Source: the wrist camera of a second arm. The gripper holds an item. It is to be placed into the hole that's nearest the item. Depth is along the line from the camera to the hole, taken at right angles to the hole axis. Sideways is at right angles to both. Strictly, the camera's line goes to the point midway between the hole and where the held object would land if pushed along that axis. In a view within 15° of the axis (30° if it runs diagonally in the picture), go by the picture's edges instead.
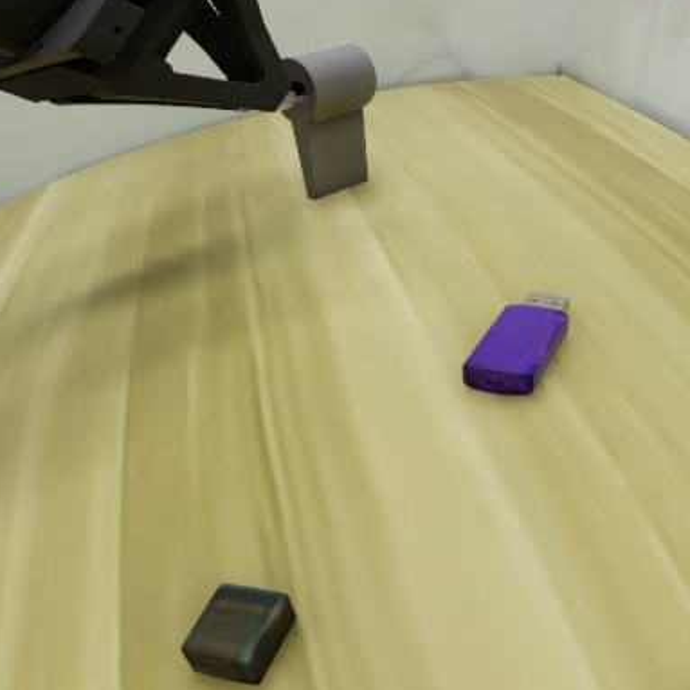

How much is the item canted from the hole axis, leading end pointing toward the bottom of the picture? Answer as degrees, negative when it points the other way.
14
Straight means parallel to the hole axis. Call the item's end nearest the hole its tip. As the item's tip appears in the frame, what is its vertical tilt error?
Tip tilted down
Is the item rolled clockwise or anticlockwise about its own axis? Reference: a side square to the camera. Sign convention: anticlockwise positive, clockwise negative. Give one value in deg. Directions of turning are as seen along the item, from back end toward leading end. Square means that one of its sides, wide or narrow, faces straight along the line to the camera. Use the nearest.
12
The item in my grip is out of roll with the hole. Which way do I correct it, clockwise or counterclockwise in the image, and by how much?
Clockwise, by 15°.
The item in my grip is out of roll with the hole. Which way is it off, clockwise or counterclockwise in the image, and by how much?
Counterclockwise, by 15°.
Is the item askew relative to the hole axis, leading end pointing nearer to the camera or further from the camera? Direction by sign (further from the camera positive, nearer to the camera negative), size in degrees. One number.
8
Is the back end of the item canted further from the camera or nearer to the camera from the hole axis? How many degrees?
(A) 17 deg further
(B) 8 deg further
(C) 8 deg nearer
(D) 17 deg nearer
C
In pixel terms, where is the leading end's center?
(284, 101)
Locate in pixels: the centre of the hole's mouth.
(293, 91)
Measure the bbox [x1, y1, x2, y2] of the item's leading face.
[272, 91, 297, 113]
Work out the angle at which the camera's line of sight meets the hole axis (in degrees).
59
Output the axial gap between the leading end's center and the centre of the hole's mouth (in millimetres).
4.0
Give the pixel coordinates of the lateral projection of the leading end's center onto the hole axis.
(284, 94)
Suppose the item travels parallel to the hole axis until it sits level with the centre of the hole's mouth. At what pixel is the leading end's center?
(293, 99)
